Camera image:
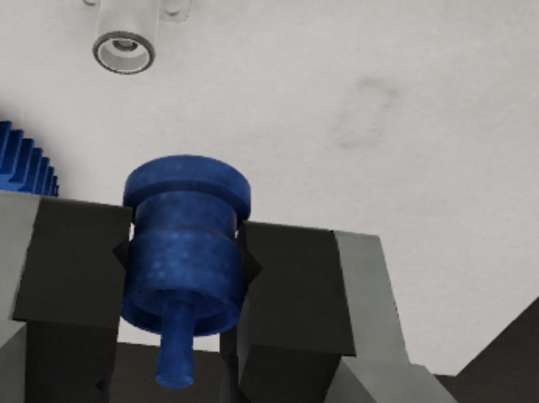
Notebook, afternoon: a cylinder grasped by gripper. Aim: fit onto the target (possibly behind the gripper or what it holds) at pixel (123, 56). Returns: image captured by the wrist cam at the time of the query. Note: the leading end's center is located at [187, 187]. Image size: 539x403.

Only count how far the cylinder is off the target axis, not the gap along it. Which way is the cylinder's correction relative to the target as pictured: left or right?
Left

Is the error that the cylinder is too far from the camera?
No

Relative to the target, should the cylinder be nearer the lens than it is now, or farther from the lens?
Farther

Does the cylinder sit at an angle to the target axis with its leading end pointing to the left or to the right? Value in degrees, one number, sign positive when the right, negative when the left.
0.0

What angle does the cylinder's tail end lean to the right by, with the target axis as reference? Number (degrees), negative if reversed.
0.0
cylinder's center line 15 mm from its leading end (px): [179, 312]
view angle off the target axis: 49.3°
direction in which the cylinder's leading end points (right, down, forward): [0.05, -0.75, 0.66]
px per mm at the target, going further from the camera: 4.9
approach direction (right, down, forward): [0.05, -0.75, 0.66]
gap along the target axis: 20.8 mm
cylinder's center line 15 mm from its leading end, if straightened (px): [179, 312]
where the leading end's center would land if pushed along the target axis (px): [196, 51]
